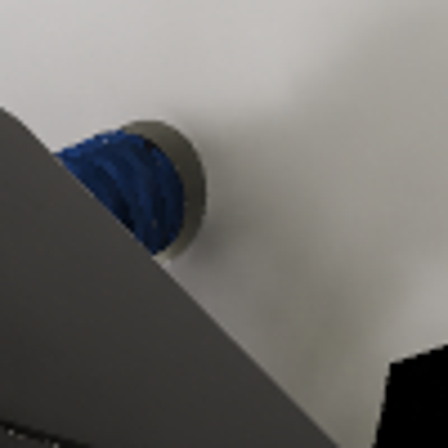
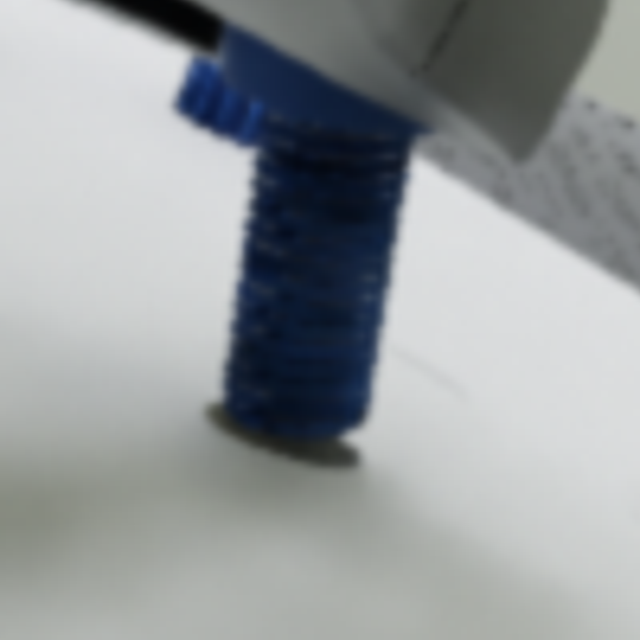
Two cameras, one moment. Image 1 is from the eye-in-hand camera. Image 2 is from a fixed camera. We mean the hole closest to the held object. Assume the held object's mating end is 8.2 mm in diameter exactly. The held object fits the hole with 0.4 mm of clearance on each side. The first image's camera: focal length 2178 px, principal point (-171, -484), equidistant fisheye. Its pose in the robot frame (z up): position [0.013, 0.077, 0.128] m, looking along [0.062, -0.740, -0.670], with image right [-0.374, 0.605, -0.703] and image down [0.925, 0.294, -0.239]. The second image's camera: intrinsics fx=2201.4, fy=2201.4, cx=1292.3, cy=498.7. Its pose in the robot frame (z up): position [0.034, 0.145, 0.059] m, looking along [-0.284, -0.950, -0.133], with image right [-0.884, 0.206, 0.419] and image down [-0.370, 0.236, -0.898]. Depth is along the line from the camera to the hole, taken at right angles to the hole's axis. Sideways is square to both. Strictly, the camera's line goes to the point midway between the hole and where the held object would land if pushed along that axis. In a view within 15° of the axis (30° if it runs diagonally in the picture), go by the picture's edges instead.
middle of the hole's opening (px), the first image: (143, 194)
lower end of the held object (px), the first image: (126, 194)
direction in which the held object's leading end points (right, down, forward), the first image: [0.60, 0.02, 0.80]
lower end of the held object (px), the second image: (295, 407)
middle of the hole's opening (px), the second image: (286, 433)
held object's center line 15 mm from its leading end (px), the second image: (330, 175)
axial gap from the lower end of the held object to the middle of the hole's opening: 2 mm
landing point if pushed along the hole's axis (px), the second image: (285, 433)
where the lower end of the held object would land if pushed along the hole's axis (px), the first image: (142, 194)
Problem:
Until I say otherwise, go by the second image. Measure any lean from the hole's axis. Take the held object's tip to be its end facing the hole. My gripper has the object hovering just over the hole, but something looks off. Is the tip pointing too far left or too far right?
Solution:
Too far right.
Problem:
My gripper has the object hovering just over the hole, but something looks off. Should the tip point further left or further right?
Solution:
Further left.
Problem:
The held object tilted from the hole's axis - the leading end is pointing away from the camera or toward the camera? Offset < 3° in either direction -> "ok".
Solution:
away
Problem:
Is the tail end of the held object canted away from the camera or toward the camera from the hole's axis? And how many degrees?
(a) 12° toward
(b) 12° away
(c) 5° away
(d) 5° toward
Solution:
a
